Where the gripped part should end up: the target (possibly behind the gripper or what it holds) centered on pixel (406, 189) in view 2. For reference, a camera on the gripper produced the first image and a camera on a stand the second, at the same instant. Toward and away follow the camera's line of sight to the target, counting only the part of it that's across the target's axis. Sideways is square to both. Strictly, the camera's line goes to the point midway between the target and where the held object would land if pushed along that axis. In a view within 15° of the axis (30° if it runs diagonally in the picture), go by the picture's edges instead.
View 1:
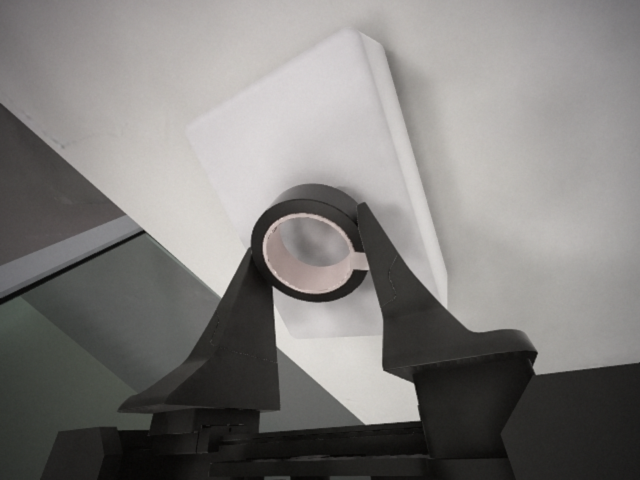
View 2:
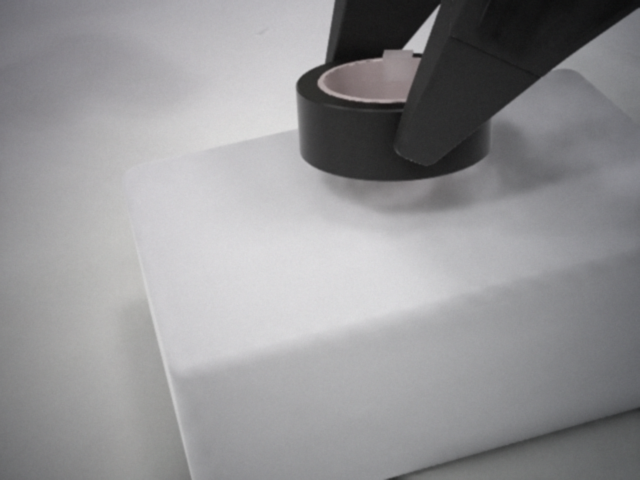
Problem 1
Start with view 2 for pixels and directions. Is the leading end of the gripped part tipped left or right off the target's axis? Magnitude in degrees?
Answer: left, 3 degrees
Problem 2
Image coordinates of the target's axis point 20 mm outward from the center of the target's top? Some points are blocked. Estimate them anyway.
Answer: (402, 127)
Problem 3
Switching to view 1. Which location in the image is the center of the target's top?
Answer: (312, 230)
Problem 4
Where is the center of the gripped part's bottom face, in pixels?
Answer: (316, 235)
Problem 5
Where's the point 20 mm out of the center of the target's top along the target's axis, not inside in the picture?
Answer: (297, 247)
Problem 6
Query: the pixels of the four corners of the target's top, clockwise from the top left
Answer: (180, 128), (352, 23), (447, 333), (291, 340)
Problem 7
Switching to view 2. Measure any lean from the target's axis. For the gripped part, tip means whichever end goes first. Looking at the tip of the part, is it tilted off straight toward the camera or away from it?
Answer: Toward
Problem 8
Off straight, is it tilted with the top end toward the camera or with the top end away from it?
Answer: Top away
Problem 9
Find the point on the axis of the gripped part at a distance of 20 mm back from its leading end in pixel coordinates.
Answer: (393, 78)
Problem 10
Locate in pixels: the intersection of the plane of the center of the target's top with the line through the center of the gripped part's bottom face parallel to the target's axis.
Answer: (397, 178)
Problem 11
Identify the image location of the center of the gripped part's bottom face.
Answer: (395, 147)
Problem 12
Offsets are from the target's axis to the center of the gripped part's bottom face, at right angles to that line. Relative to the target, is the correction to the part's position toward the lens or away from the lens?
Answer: Toward the lens
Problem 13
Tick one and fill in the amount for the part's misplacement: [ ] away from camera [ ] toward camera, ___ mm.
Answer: Away from camera, 6.6 mm
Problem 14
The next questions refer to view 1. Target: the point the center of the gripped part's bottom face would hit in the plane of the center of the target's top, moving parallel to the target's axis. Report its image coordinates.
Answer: (323, 226)
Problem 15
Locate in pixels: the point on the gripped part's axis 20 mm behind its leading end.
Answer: (307, 256)
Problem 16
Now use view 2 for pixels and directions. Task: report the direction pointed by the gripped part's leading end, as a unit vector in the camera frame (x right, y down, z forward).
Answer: [0.05, 0.91, 0.42]
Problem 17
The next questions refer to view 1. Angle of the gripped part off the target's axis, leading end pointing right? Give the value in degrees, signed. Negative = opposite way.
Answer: -9
